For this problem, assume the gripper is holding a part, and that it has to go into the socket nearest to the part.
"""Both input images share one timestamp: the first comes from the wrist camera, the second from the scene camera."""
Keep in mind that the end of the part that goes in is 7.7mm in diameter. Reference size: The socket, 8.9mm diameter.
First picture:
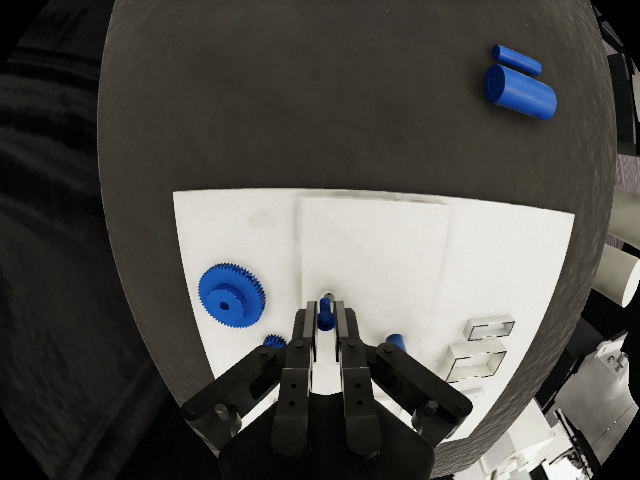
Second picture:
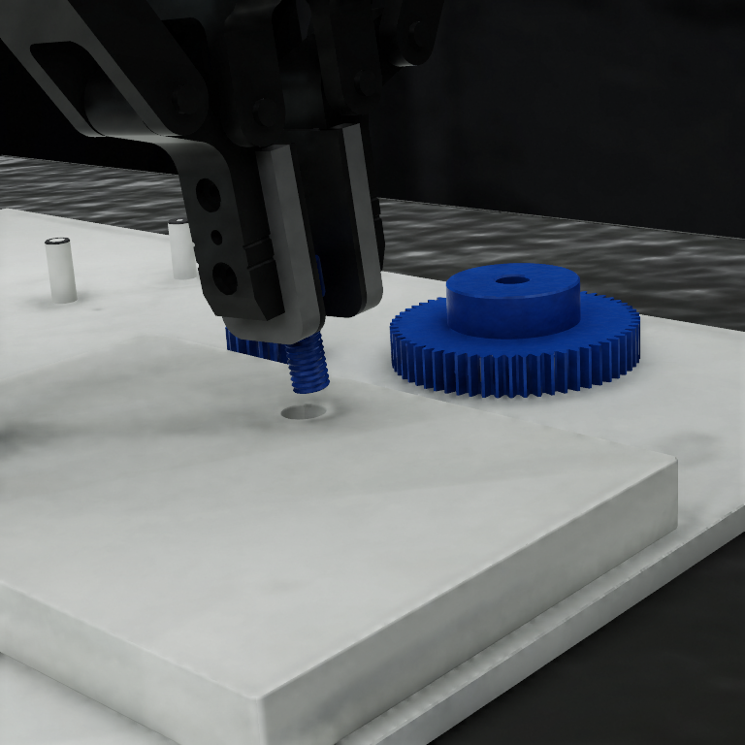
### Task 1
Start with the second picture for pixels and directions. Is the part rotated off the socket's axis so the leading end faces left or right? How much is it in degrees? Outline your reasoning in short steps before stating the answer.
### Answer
Leading end at (311,386)
10 mm back along its center line: (303,340)
If it were straight, that would be at (307,339)
The difference has a component of 4.8 px left
At about 4.99 px/mm, that's 4.8 / 4.99 = 1.0 mm
Its back end leans asin(1.0 / 10) = 6° that way, so its leading end points right
=> right, 6°
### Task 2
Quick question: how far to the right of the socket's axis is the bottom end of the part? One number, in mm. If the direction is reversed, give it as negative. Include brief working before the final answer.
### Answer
Leading end at (311,386), socket at (303,410)
Gap along the axis ≈ 4.3 mm
Pushed straight in, it lands at (312,406)
Its miss has a component of 9.6 px right
Scale that way ≈ 4.93 px/mm
Offset = 9.6 / 4.93 = 1.9 mm
=> +1.9
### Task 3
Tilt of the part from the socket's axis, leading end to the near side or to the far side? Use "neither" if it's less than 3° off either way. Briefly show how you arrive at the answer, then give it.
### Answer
Leading end at (311,386)
10 mm back along its center line: (303,340)
If it were straight, that would be at (307,339)
The difference has a component of 0.2 px to the near side
At about 1.43 px/mm, that's 0.2 / 1.43 = 0.1 mm
Its back end leans asin(0.1 / 10) = 1° that way, so its leading end points to the far side
=> neither
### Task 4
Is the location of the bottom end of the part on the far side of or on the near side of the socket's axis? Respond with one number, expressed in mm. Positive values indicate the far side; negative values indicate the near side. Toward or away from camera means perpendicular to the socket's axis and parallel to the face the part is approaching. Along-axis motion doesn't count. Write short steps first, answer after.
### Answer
The second picture: leading end at (311,386), socket at (303,410)
The first picture: leading end at (324,301), socket at (328,298)
Let g be the gap along the axis, d the offset away from the second picture's camera, and s the offset to the right in the second picture
s ≈ 1.9 mm
In the second picture it looks 4.8 mm out along the axis: 0.94 g + 0.33 d = 4.8
In the first picture it looks -2.9 mm across the axis (right is positive): -0.66 d - 0.75 s = -2.9
Solving: g = 4.3 mm, d = 2.2 mm
=> +2.2
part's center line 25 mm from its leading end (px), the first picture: (325,323)
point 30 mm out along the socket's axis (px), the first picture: (327,322)
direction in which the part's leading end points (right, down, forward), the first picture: [-0.01, -0.37, 0.93]
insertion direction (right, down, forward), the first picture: [0.07, -0.31, 0.95]
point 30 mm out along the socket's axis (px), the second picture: (292,266)
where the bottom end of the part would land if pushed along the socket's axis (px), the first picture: (325,298)
